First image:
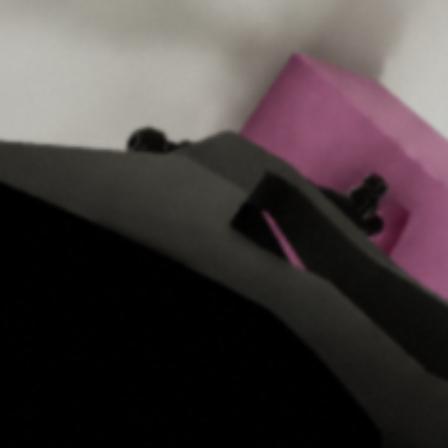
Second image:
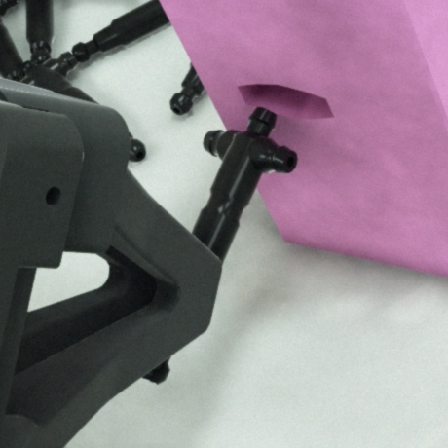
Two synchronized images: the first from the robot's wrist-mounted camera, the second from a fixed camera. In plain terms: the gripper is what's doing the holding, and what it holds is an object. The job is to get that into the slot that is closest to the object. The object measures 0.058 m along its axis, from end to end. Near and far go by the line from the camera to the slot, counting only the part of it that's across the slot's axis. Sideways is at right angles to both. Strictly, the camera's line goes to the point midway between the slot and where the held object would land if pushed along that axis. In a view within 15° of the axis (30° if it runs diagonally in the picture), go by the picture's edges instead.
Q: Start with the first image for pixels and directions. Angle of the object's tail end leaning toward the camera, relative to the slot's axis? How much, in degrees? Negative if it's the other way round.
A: -9
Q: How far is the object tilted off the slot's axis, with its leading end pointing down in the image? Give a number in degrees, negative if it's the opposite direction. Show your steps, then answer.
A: Leading end at (375, 225)
50 mm back along its center line: (180, 158)
If it were straight, that would be at (217, 259)
The difference has a component of 112.5 px up in the image
At about 6.75 px/mm, that's 112.5 / 6.75 = 16.7 mm
Its tail end leans asin(16.7 / 50) = 20° that way, so its leading end points down in the image
Final answer: 20
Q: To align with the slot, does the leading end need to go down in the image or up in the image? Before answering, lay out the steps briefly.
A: Leading end at (375, 225), slot at (374, 242)
Gap along the axis ≈ 2.1 mm
Pushed straight in, it lands at (379, 224)
Its miss has a component of 15.9 px up in the image
Scale that way ≈ 4.52 px/mm
Offset = 15.9 / 4.52 = 3.5 mm
Final answer: Down
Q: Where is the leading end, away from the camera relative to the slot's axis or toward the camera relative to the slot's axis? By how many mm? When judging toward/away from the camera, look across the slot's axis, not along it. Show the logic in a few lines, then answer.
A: The first image: leading end at (375, 225), slot at (374, 242)
The second image: leading end at (266, 111), slot at (284, 101)
Let g be the gap along the axis, d the offset away from the first image's camera, and s the offset downward in the first image
s ≈ -3.5 mm
In the first image it looks -1.2 mm out along the axis: 0.46 g + 0.89 d + 0.03 s = -1.2
In the second image it looks 3.8 mm out along the axis: 0.85 g - 0.08 d - 0.53 s = 3.8
Solving: g = 2.1 mm, d = -2.3 mm
Final answer: Toward, 2.3 mm
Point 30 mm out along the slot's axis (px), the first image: (299, 263)
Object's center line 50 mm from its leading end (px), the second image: (166, 342)
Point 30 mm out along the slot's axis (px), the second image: (207, 211)
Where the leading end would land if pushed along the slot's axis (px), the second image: (271, 104)
